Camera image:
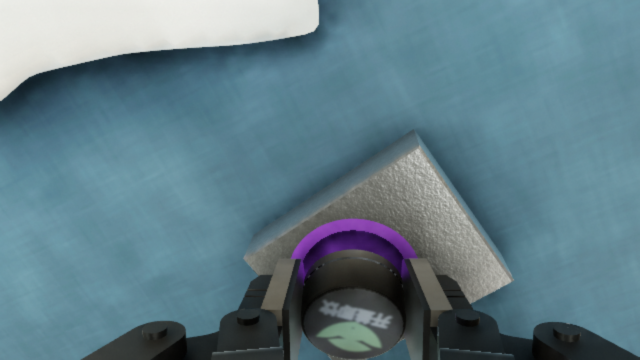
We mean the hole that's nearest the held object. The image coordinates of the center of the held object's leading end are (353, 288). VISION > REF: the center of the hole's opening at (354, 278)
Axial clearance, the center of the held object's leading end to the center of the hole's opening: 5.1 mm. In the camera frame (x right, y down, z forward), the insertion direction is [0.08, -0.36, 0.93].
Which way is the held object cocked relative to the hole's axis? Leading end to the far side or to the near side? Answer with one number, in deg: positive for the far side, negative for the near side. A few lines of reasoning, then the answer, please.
Leading end at (353, 288)
10 mm back along its center line: (353, 312)
If it were straight, that would be at (352, 307)
The difference has a component of 4.9 px to the far side
At about 2.94 px/mm, that's 4.9 / 2.94 = 1.7 mm
Its rear end leans asin(1.7 / 10) = 10° that way, so its leading end points to the near side
So: -10

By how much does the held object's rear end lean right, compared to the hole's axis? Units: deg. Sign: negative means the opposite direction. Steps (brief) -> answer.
Leading end at (353, 288)
10 mm back along its center line: (353, 312)
If it were straight, that would be at (352, 307)
The difference has a component of 0.7 px right
At about 3.52 px/mm, that's 0.7 / 3.52 = 0.2 mm
Its rear end leans asin(0.2 / 10) = 1° that way, so its leading end points left
So: 1

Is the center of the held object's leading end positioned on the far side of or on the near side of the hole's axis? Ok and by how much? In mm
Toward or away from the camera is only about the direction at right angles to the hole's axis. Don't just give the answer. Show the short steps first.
Leading end at (353, 288), hole at (354, 278)
Gap along the axis ≈ 5.1 mm
Pushed straight in, it lands at (353, 278)
Its miss has a component of 0.1 px to the near side
Scale that way ≈ 2.76 px/mm
Offset = 0.1 / 2.76 = 0.0 mm
So: 0.0 mm

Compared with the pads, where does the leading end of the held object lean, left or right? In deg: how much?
right, 1 deg

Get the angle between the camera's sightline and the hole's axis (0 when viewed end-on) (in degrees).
32 deg

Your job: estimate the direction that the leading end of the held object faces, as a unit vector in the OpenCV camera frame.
[0.06, -0.52, 0.86]

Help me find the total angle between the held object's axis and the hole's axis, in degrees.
10 deg
